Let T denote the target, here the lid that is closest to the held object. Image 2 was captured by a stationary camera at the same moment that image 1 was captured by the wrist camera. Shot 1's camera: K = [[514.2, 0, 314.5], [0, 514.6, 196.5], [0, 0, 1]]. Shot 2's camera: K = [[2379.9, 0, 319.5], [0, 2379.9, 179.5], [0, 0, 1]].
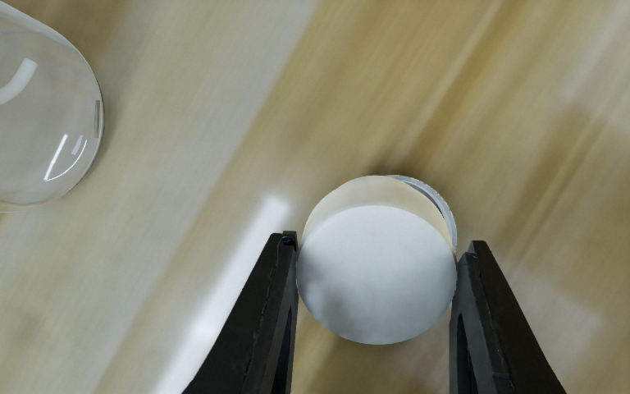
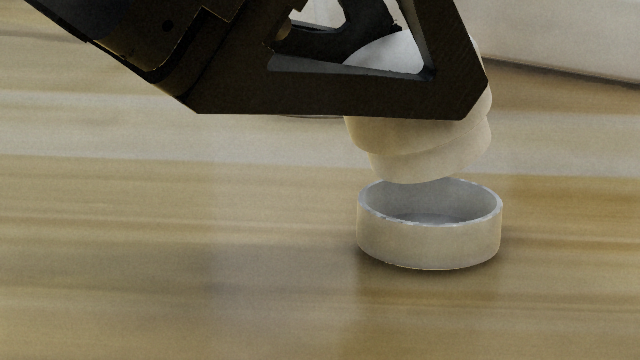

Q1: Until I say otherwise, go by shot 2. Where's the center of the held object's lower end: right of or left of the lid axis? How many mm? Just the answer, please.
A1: 0 mm

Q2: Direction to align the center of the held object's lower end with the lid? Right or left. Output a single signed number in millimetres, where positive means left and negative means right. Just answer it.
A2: 0

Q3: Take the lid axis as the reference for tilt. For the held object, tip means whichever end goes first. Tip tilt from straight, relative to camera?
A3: 10° away from the camera.

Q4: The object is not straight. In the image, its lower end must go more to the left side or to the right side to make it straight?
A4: left

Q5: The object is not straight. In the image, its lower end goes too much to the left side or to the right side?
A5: right

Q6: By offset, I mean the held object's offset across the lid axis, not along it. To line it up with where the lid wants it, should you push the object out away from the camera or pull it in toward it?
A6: Pull in

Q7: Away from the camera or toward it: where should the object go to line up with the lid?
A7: Toward it
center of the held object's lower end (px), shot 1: (375, 230)
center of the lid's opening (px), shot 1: (393, 237)
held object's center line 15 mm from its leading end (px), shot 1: (375, 259)
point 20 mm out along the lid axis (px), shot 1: (398, 246)
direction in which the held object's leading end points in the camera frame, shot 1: [0.11, -0.37, 0.92]
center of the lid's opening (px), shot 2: (430, 199)
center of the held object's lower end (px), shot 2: (430, 149)
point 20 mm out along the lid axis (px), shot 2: (434, 117)
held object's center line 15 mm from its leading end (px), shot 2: (414, 94)
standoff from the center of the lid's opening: 10 mm
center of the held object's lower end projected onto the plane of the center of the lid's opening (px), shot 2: (428, 190)
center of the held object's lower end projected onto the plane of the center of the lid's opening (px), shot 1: (374, 226)
